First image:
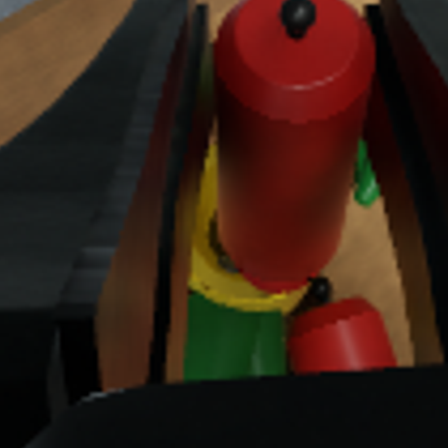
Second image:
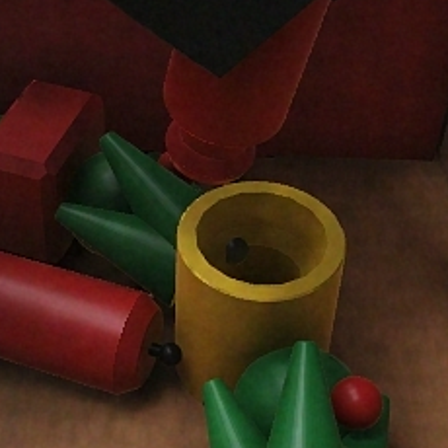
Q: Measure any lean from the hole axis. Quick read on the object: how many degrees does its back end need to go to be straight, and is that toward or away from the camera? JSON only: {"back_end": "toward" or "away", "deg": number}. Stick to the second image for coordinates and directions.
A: {"back_end": "away", "deg": 6}
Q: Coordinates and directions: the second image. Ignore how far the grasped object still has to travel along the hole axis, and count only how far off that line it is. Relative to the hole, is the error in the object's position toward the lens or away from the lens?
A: Away from the lens
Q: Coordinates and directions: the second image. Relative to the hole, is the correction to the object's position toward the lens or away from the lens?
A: Toward the lens
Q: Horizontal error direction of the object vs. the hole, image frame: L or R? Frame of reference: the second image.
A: L
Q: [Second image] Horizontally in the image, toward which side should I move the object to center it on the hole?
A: The right.
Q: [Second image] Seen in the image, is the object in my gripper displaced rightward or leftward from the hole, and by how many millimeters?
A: Leftward, 8.2 mm
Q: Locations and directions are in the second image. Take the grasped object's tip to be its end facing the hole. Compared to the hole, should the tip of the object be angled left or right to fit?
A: Right.
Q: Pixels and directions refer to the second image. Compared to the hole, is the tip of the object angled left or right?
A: Left.
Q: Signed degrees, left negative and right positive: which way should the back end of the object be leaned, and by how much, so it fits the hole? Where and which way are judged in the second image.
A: -11°
